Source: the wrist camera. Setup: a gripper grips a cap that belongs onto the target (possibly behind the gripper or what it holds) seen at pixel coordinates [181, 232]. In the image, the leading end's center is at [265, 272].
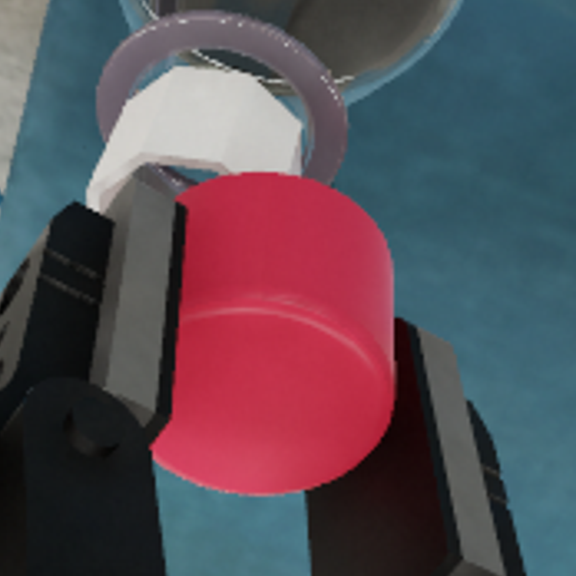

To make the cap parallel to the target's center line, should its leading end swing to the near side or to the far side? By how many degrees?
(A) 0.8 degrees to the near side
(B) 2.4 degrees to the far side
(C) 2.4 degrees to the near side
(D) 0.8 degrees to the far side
C
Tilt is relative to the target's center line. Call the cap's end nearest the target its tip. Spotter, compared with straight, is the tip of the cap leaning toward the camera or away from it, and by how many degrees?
Away from the camera, 2.4°
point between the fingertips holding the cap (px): [247, 352]
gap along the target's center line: 2.3 mm
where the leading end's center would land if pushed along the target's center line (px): [269, 259]
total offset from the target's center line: 10.9 mm
